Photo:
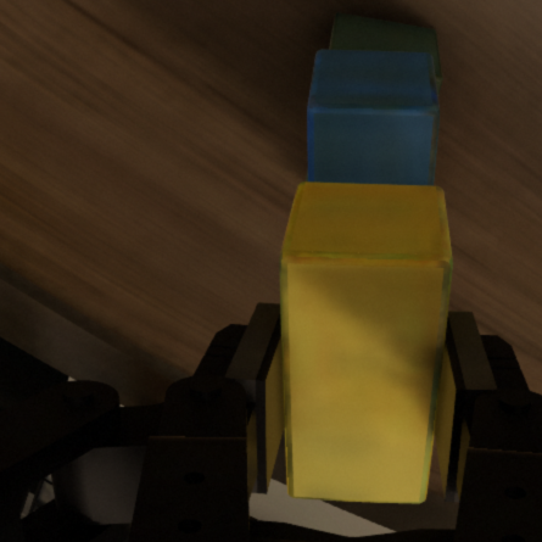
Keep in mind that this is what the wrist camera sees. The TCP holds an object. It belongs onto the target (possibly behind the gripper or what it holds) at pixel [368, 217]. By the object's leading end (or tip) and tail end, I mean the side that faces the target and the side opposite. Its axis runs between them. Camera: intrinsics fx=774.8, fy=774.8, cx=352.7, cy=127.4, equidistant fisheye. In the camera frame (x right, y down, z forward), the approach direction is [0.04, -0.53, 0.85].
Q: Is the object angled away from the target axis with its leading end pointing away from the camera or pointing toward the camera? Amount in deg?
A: away, 11 degrees
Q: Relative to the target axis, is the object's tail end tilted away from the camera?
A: no
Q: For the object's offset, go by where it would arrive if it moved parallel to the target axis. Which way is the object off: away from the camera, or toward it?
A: away
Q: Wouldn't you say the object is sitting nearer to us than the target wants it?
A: No
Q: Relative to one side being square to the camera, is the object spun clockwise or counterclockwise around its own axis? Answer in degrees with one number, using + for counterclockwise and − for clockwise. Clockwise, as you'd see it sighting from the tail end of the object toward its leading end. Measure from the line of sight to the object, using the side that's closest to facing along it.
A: 0
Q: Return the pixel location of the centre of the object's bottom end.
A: (365, 310)
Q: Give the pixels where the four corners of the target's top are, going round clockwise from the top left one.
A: (302, 107), (439, 111), (423, 307), (310, 303)
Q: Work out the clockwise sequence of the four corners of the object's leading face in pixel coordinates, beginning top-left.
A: (296, 179), (444, 184), (422, 416), (299, 411)
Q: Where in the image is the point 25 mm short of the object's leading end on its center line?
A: (362, 384)
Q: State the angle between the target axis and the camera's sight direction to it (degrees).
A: 39 degrees
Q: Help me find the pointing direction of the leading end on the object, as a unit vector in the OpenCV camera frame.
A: [0.04, -0.36, 0.93]
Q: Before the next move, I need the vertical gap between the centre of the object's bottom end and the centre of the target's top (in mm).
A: 26.6 mm
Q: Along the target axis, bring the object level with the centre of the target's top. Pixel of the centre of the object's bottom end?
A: (368, 231)
